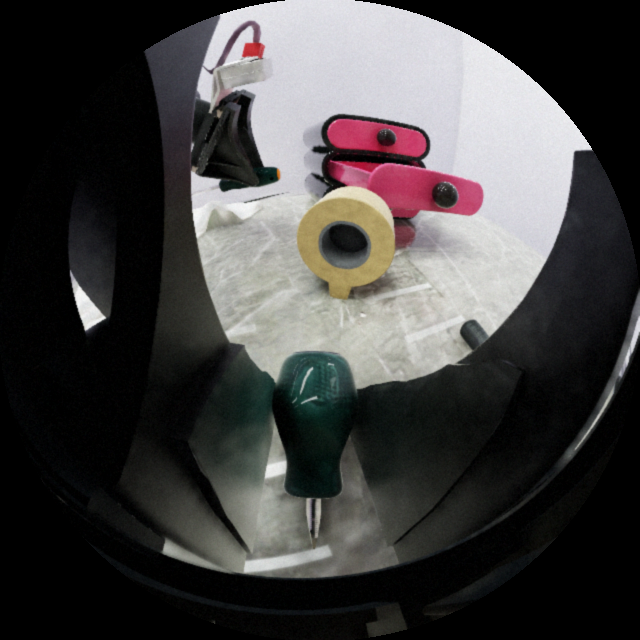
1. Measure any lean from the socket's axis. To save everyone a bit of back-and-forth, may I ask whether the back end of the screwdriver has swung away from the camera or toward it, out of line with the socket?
Away
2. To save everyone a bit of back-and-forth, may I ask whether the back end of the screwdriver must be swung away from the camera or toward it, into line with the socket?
Toward
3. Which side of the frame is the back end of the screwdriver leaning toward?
Right
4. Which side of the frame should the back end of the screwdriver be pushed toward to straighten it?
Left
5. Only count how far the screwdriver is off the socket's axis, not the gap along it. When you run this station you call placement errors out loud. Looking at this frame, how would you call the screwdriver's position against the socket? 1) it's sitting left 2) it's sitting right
2
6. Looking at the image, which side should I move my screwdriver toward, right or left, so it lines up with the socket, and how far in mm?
Left, 6.7 mm
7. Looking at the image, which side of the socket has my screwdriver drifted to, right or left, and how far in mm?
Right, 6.7 mm
